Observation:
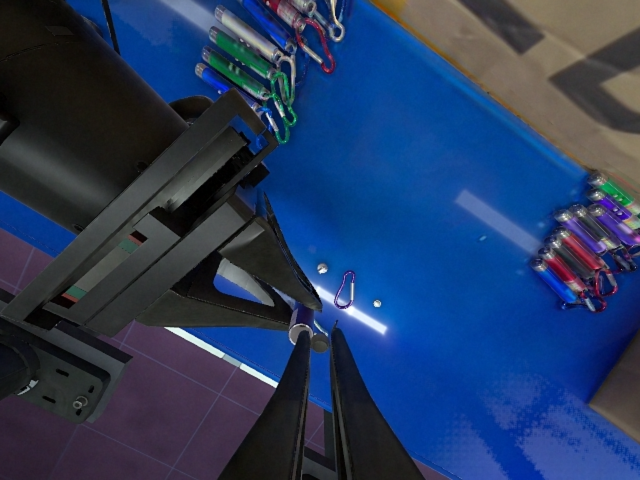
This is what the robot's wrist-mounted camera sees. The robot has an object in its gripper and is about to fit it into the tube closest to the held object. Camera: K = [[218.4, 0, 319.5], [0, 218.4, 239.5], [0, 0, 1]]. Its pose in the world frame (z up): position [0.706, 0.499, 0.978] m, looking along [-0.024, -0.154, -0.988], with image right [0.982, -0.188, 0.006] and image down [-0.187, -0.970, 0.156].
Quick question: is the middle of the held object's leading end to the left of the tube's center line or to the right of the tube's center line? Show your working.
Leading end at (320, 340), tube at (301, 335)
Gap along the axis ≈ 8.3 mm
Pushed straight in, it lands at (320, 330)
Its miss has a component of 18.7 px right
Scale that way ≈ 2.01 px/mm
Offset = 18.7 / 2.01 = 9.3 mm
Answer: right
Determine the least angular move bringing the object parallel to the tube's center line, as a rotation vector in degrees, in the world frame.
[-9, 3, 0]
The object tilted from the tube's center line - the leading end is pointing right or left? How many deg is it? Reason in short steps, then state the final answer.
Leading end at (320, 340)
10 mm back along its center line: (319, 358)
If it were straight, that would be at (320, 355)
The difference has a component of 0.1 px left
At about 2.42 px/mm, that's 0.1 / 2.42 = 0.0 mm
Its rear end leans asin(0.0 / 10) = 0° that way
Answer: 0 degrees
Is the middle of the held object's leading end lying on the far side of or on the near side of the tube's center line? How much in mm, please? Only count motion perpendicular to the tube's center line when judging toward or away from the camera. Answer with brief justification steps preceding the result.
Leading end at (320, 340), tube at (301, 335)
Gap along the axis ≈ 8.3 mm
Pushed straight in, it lands at (320, 330)
Its miss has a component of 5.5 px to the near side
Scale that way ≈ 1.86 px/mm
Offset = 5.5 / 1.86 = 3.0 mm
Answer: near side, 3.0 mm
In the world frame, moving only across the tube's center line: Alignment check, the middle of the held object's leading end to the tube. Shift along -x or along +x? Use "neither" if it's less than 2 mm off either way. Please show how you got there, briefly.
Move right ≈ -9.3 mm, along [0.97, -0.25, 0.00]
Move to the far side ≈ 3.0 mm, along [-0.25, -0.97, 0.00]
x: -9.3 × 0.97 + 3.0 × -0.25 = -9.8 mm
Answer: -x
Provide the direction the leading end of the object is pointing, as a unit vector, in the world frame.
[0.05, 0.15, -0.99]
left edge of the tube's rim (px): (290, 334)
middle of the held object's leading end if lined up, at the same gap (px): (299, 345)
